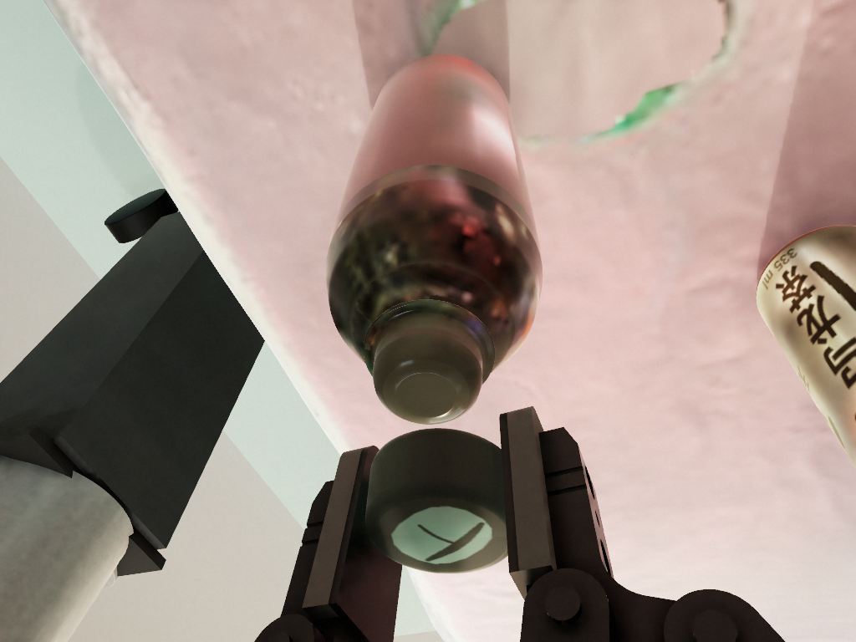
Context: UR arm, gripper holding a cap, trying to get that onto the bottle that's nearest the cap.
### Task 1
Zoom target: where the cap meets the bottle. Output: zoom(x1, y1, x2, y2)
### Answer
zoom(290, 290, 550, 550)
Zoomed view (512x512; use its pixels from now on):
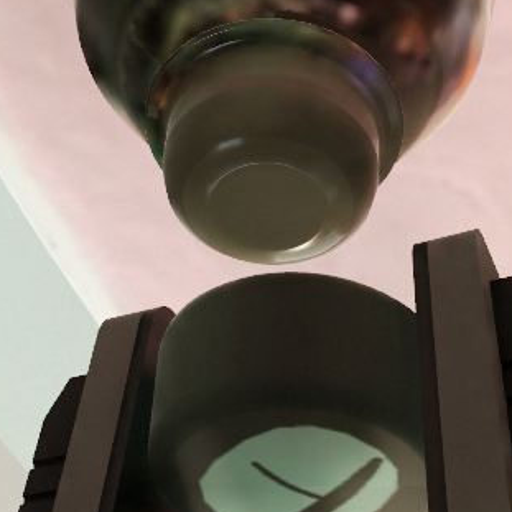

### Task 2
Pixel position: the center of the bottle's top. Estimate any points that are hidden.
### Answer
(267, 207)

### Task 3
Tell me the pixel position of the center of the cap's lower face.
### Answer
(302, 357)

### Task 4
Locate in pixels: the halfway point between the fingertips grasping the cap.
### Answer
(314, 374)

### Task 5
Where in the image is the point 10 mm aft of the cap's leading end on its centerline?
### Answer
(299, 439)

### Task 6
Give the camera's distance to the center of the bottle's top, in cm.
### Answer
13.9 cm

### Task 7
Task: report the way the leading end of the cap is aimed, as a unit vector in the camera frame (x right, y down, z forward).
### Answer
[0.06, -0.60, 0.80]

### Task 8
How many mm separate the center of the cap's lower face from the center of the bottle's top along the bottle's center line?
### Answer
19 mm

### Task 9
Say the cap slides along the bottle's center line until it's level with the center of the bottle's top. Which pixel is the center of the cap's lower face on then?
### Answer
(310, 229)

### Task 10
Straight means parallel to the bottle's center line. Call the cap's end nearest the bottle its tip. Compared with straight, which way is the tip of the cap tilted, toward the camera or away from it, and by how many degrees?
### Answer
Toward the camera, 2°

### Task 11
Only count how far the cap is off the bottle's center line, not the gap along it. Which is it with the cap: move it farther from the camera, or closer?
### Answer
Move it closer to the camera, 3 mm.

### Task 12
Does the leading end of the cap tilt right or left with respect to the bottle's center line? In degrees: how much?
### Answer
Left, 1°

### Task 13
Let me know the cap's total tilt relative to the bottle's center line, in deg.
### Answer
2°
